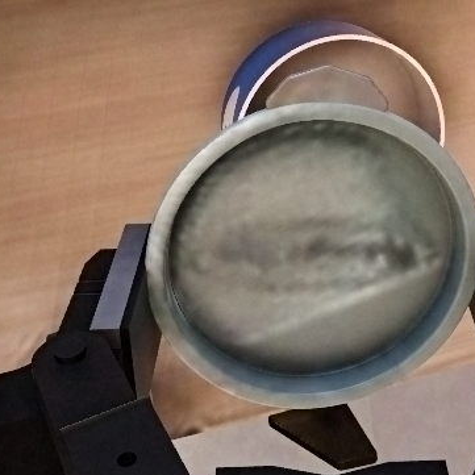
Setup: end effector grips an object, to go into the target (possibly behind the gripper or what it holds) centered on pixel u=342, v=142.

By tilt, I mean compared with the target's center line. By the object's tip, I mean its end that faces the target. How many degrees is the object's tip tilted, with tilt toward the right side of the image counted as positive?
7°
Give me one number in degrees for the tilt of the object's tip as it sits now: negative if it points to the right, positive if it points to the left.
-7°
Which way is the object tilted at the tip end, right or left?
Right
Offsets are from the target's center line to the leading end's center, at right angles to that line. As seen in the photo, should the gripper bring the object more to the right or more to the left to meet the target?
It should bring it more to the right.
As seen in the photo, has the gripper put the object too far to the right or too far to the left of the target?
It has put it too far to the left.
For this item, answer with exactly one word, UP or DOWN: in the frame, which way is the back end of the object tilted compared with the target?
DOWN
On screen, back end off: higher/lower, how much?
Lower, 3°
